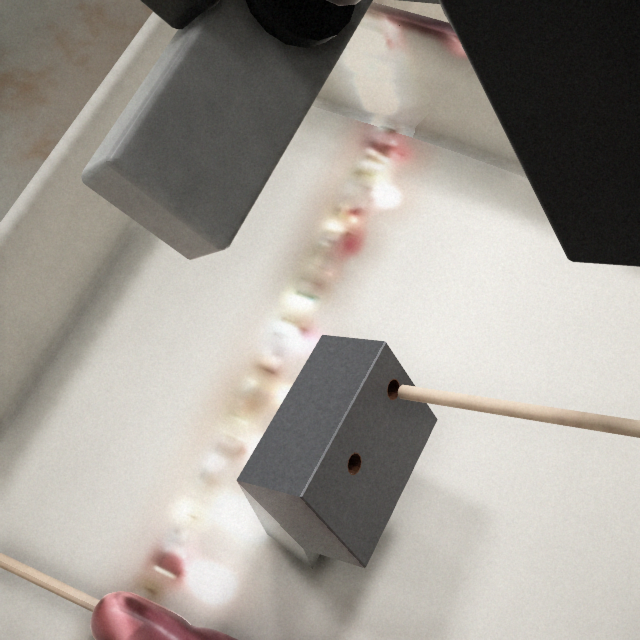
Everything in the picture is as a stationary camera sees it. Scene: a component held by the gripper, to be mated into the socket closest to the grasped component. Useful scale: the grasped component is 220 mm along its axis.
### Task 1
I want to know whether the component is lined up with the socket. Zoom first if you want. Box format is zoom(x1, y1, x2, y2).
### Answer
zoom(360, 340, 480, 460)
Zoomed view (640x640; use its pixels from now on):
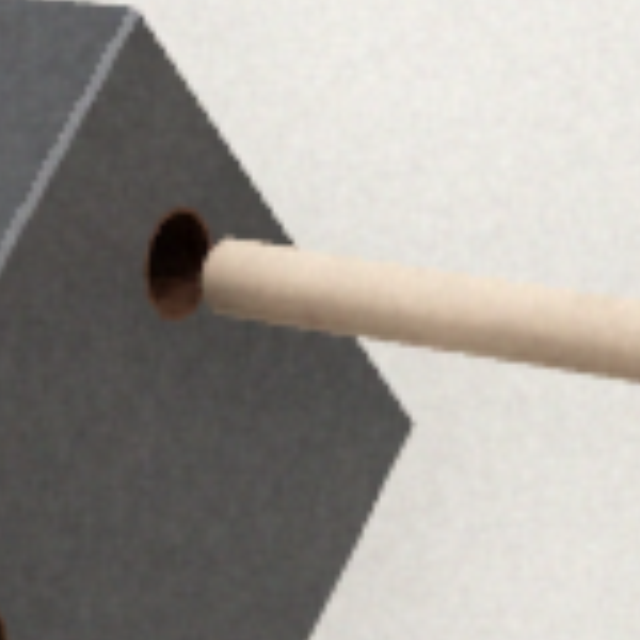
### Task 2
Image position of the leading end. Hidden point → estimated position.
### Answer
(218, 275)
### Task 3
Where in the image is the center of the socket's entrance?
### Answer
(178, 263)
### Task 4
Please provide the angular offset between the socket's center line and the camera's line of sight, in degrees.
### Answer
55
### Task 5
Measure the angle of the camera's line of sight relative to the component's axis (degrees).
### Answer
56
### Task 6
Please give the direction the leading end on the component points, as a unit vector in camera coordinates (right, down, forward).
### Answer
[-0.76, -0.08, 0.64]
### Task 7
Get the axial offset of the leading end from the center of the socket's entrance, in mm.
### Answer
1.1
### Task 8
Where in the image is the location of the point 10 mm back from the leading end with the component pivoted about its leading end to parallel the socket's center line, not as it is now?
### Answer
(376, 298)
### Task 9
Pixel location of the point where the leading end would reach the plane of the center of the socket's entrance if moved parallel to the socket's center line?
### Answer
(201, 273)
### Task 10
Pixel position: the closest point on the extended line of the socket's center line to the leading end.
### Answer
(196, 266)
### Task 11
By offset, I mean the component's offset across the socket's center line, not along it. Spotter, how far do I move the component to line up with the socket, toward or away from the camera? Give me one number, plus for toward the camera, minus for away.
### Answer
+2.2 mm
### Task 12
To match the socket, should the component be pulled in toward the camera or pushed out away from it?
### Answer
Pulled in
